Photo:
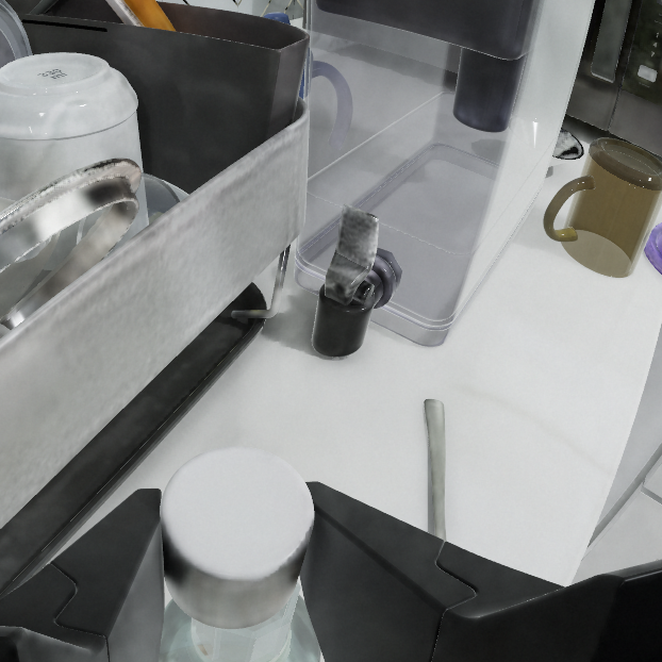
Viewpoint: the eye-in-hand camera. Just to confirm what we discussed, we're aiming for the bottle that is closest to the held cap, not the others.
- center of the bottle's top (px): (249, 591)
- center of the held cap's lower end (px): (231, 567)
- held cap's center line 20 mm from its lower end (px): (237, 510)
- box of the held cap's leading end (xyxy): [163, 509, 297, 630]
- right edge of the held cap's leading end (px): (297, 576)
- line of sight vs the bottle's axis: 26°
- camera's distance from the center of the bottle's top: 11.3 cm
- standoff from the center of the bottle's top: 3.5 mm

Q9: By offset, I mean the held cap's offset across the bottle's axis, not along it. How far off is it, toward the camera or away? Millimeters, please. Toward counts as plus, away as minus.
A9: -2.4 mm

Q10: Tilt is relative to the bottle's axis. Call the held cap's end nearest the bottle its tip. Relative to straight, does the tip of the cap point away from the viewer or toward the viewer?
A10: away

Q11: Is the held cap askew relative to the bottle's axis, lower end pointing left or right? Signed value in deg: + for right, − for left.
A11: 0
